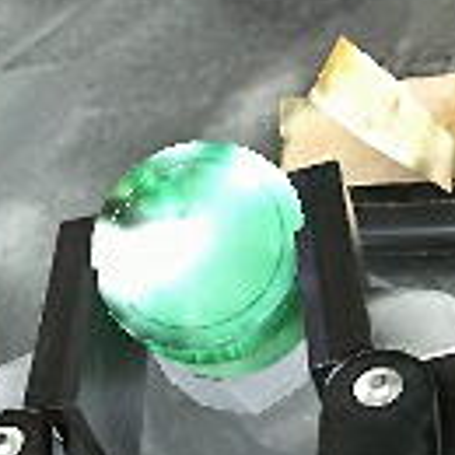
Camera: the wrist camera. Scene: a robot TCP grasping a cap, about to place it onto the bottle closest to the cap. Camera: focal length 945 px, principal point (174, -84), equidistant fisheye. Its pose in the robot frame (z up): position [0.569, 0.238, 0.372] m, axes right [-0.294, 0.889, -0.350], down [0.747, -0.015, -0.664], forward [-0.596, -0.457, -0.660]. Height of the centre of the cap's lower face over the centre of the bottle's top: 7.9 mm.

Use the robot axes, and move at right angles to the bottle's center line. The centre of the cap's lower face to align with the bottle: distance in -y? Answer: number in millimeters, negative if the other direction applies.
3.3
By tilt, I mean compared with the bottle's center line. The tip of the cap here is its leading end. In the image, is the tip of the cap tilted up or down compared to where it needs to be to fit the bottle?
up
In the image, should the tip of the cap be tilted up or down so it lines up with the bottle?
down
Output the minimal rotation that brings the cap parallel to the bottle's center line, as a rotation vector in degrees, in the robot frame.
[6, -6, 0]
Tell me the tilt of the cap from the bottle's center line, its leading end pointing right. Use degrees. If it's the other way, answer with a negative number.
-4
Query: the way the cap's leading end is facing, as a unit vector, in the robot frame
[-0.10, -0.10, -0.99]
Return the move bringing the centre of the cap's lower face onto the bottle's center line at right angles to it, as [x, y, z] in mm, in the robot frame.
[3.9, -3.3, 0.0]
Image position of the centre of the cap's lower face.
(227, 279)
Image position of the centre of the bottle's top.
(216, 316)
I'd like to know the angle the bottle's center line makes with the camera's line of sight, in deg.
27°
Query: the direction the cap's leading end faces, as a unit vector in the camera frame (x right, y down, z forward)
[0.28, 0.58, 0.76]
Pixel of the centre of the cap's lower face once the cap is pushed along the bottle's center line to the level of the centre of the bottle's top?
(243, 297)
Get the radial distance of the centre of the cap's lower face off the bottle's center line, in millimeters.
5.1 mm
